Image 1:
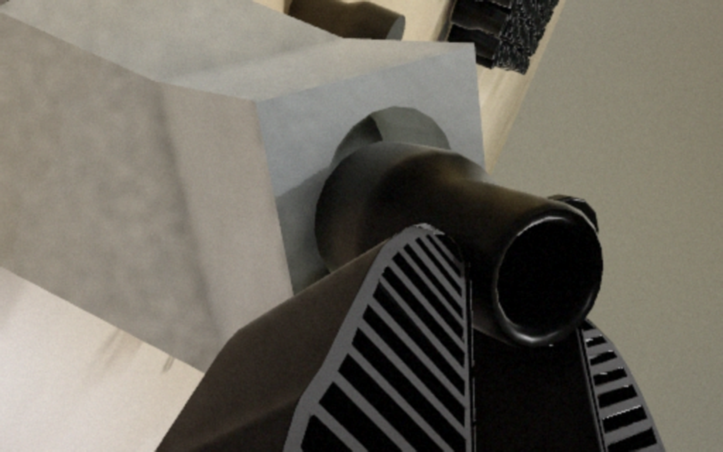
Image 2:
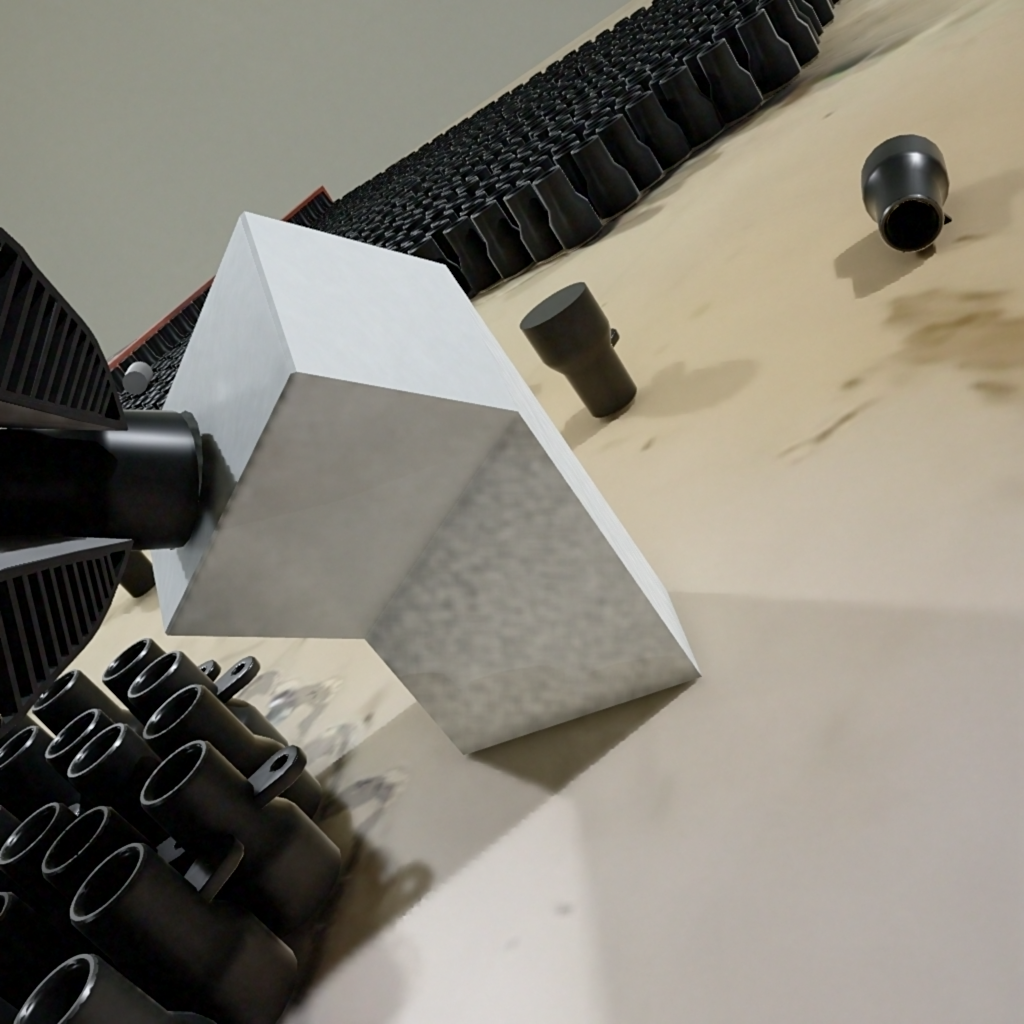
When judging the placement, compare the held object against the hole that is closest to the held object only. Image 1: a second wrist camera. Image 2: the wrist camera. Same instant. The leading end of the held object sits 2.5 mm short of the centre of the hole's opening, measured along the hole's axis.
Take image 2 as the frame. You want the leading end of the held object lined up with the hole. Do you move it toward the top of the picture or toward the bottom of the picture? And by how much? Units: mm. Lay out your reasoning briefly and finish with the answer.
Leading end at (174, 479), hole at (178, 480)
Gap along the axis ≈ 2.5 mm
Pushed straight in, it lands at (187, 481)
Its miss has a component of 0.0 px toward the bottom of the picture
Scale that way ≈ 5.13 px/mm
Offset = 0.0 / 5.13 = 0.0 mm
=> 0.0 mm
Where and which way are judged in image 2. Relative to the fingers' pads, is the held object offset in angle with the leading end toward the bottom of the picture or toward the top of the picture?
Up
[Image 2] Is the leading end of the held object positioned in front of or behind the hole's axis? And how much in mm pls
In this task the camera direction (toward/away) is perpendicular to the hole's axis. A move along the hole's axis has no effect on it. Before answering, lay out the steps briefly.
Image 2: leading end at (174, 479), hole at (178, 480)
Image 1: leading end at (386, 218), hole at (393, 187)
Let g be the gap along the axis, d the offset away from image 2's camera, and s the offset downward in image 2
s ≈ 0.0 mm
In image 2 it looks 0.6 mm out along the axis: 0.95 g + 0.3 d = 0.6
In image 1 it looks 5.4 mm across the axis (down is positive): -0.97 d - 0.26 s = 5.4
Solving: g = 2.4 mm, d = -5.6 mm
=> 5.6 mm in front
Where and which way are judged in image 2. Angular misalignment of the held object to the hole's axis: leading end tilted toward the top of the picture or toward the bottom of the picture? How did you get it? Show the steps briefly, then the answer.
Leading end at (174, 479)
20 mm back along its center line: (63, 482)
If it were straight, that would be at (63, 468)
The difference has a component of 14.1 px toward the bottom of the picture
At about 5.56 px/mm, that's 14.1 / 5.56 = 2.5 mm
Its back end leans asin(2.5 / 20) = 7° that way, so its leading end points toward the top of the picture
=> Up
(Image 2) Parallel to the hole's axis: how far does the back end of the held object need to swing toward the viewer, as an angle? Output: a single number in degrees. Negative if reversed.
-1
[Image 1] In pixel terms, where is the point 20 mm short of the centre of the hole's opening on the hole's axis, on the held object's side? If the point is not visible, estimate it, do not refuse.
(471, 211)
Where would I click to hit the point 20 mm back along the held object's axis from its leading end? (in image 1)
(451, 243)
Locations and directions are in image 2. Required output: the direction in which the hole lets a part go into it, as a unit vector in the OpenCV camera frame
[0.81, 0.09, 0.58]
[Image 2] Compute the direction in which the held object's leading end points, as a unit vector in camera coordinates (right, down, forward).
[0.80, -0.04, 0.60]
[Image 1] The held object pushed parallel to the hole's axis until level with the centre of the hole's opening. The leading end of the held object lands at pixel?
(377, 215)
